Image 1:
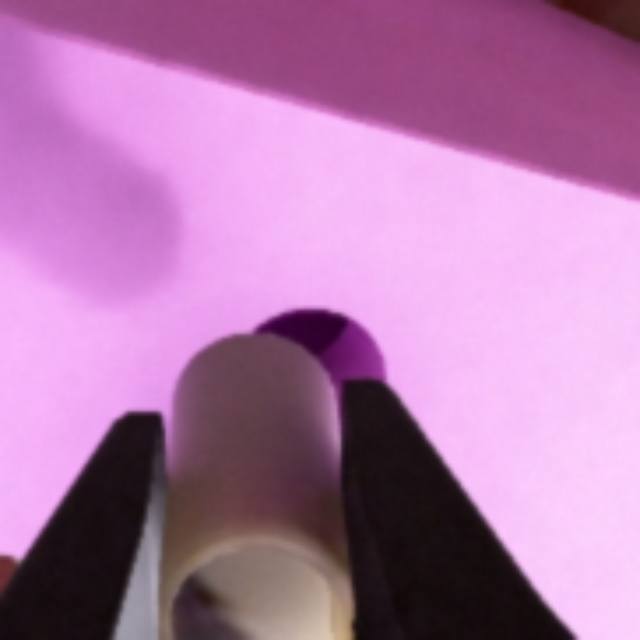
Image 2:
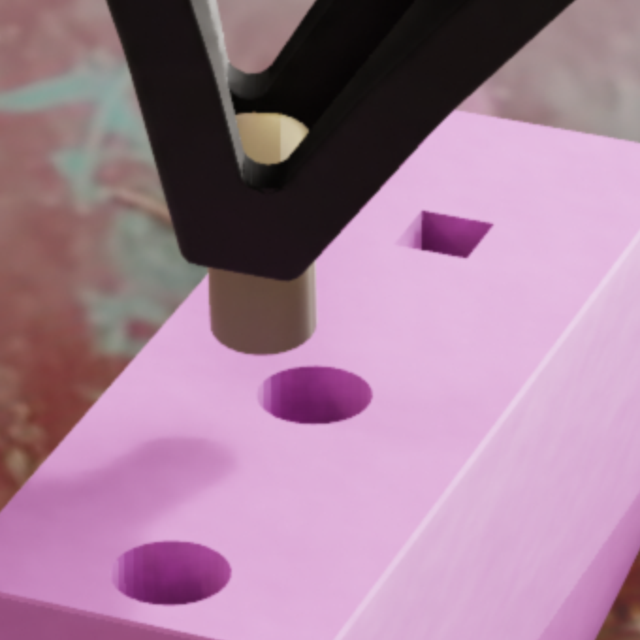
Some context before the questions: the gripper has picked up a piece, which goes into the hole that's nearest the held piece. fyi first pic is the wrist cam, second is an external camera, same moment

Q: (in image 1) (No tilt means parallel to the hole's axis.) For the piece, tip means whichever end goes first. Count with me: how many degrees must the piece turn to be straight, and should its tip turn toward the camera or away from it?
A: 2 degrees, toward the camera.
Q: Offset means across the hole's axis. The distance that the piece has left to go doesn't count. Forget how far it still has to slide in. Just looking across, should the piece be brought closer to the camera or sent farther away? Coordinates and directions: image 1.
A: farther away
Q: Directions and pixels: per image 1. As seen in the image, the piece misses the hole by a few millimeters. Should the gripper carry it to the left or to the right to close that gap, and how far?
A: To the right, 4.8 mm
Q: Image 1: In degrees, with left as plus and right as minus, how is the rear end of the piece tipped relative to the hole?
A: +6°
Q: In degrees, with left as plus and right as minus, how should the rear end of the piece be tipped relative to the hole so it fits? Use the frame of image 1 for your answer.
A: -6°
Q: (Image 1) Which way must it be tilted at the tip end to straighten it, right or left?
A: left
